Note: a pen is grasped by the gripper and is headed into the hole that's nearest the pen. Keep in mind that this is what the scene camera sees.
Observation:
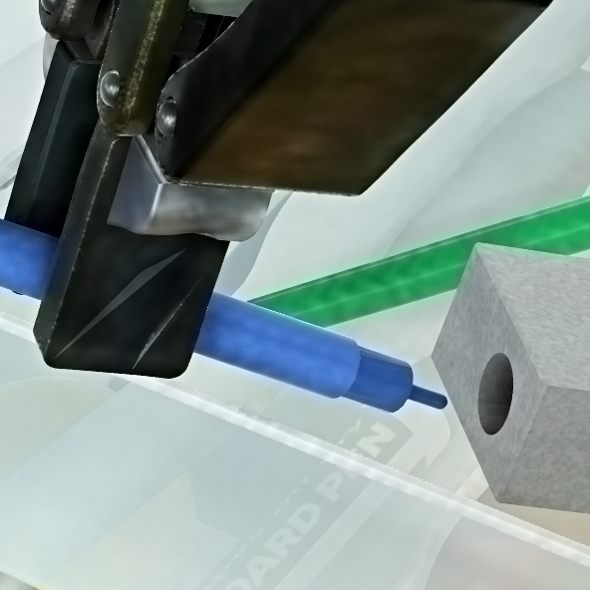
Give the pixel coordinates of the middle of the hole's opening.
[495, 393]

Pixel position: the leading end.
[445, 403]

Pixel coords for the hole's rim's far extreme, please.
[478, 391]

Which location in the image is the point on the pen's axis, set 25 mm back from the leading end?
[314, 359]

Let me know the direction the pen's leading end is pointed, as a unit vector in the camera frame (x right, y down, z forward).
[0.82, 0.28, 0.51]

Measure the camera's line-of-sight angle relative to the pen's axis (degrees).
55

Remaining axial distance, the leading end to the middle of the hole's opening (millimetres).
7.2 mm

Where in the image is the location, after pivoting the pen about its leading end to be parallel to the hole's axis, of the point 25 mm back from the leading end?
[291, 383]

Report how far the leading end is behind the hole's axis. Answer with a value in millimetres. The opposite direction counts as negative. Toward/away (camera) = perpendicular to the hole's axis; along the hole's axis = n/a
1.4

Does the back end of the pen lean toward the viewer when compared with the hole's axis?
yes

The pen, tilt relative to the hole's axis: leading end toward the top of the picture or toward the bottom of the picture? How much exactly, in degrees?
9 deg down

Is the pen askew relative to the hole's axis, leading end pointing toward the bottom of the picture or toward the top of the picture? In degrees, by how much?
9 deg down
